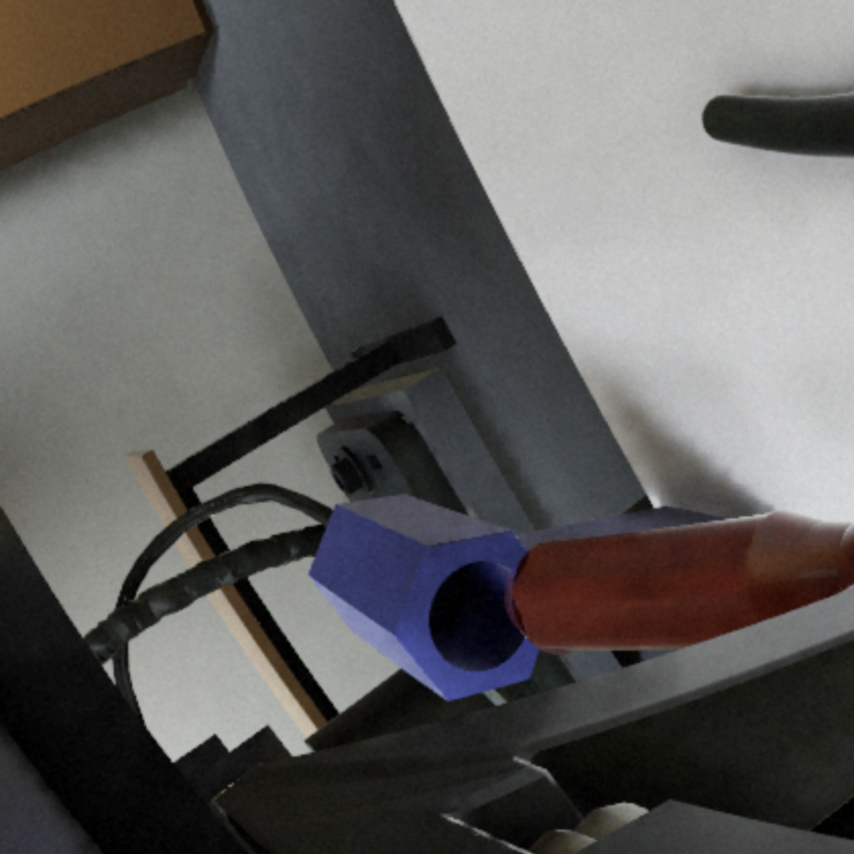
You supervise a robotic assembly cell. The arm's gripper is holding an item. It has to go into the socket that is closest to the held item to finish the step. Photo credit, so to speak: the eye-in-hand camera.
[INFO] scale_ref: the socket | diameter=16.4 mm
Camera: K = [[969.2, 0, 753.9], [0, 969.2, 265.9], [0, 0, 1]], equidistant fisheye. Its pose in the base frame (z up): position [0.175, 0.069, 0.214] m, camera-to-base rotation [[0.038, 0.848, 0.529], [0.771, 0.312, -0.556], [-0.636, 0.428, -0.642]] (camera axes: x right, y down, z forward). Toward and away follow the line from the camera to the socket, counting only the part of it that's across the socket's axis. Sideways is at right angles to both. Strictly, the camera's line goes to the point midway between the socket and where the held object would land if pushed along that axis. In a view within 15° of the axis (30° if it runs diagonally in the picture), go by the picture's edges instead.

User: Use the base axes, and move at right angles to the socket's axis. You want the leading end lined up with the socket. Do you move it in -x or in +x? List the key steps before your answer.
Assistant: Move down in the image ≈ 5.2 mm, along [0.48, 0.22, 0.85]
Move away from the camera ≈ 1.1 mm, along [0.78, 0.35, -0.52]
x: 5.2 × 0.48 + 1.1 × 0.78 = 3.4 mm
Final answer: +x

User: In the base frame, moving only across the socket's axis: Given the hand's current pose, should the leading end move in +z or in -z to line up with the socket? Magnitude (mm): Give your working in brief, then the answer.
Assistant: Move down in the image ≈ 5.2 mm, along [0.48, 0.22, 0.85]
Move away from the camera ≈ 1.1 mm, along [0.78, 0.35, -0.52]
z: 5.2 × 0.85 + 1.1 × -0.52 = 3.8 mm
Final answer: 3.8 mm +z

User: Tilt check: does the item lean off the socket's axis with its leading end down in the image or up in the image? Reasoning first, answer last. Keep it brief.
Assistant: Leading end at [529, 598]
30 mm back along its center line: [697, 588]
If it were straight, that would be at [670, 654]
The difference has a component of 72.5 px up in the image
At about 8.9 px/mm, that's 72.5 / 8.9 = 8.1 mm
Its back end leans asin(8.1 / 30) = 16° that way, so its leading end points down in the image
Final answer: down

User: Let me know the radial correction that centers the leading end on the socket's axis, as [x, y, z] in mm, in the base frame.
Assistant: [3.3, 1.5, 3.8]

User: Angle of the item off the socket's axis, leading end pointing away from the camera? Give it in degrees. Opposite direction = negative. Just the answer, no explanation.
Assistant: -2

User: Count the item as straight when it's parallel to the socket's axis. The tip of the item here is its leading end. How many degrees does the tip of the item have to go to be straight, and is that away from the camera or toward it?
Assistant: 2°, away from the camera

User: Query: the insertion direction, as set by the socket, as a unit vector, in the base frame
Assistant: [0.41, -0.91, 0.00]

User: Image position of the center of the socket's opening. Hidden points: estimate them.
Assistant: [481, 616]

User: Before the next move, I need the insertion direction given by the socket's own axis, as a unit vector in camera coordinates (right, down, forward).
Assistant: [-0.69, 0.07, 0.72]

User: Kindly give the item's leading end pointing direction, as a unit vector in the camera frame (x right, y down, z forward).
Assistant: [-0.78, 0.27, 0.56]

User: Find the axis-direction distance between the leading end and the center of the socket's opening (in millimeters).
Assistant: 11.3

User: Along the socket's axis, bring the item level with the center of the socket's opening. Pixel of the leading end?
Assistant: [489, 581]
